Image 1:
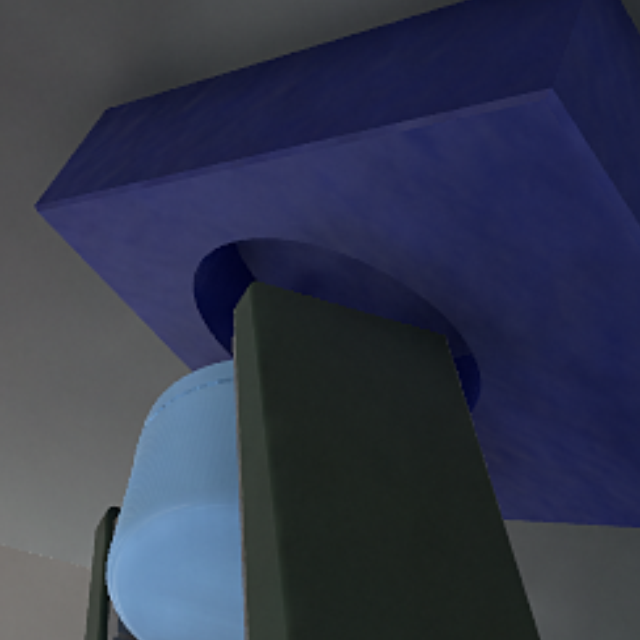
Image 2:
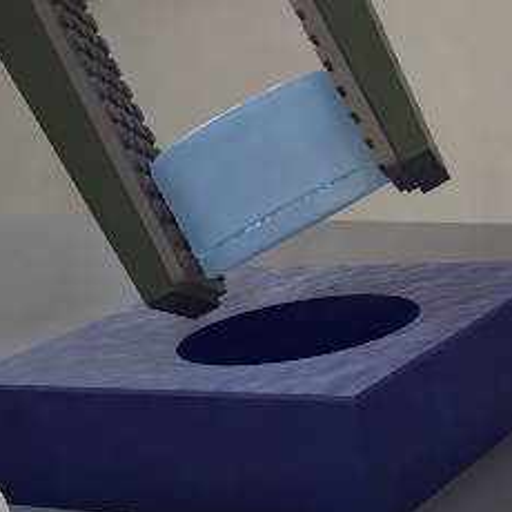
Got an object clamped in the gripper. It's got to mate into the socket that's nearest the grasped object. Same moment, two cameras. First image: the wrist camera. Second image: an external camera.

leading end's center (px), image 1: [278, 457]
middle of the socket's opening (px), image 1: [331, 341]
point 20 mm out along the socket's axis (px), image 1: [264, 490]
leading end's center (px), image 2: [302, 229]
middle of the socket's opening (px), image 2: [298, 327]
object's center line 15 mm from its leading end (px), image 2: [252, 140]
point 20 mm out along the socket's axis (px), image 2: [275, 197]
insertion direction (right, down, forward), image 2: [0.14, 0.96, 0.25]
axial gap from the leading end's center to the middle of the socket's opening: 15 mm
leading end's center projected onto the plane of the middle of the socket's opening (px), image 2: [318, 323]
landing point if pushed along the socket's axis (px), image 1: [325, 352]

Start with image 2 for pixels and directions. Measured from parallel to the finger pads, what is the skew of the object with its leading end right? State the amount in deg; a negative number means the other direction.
0

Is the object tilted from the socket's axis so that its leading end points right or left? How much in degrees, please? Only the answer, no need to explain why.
right, 19 deg

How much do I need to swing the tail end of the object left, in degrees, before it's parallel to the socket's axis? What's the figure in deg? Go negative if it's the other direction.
-19

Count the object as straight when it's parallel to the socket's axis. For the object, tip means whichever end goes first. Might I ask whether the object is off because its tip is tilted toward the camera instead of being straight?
Yes
